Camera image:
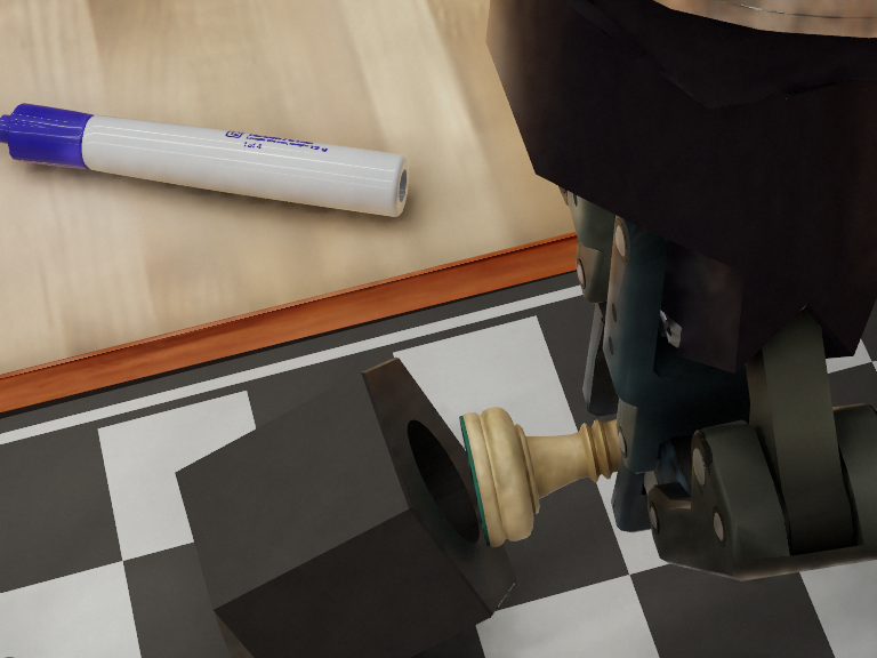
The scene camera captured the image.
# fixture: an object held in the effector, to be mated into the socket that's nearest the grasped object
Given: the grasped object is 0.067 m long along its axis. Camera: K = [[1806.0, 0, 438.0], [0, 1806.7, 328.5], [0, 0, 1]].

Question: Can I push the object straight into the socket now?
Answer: No. Swing the object's back end 14 deg toward the top of the picture and 13 deg nearer to the camera, pivoting on its leading end. Shift the object 3.0 mm toward the top of the picture and 2.8 mm further from the camera. Then push it straight in.
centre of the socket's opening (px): (443, 480)
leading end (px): (471, 482)
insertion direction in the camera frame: [-0.86, 0.46, 0.21]
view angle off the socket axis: 76 deg
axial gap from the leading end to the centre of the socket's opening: 5.7 mm
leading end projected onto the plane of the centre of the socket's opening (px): (447, 495)
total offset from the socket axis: 4.1 mm
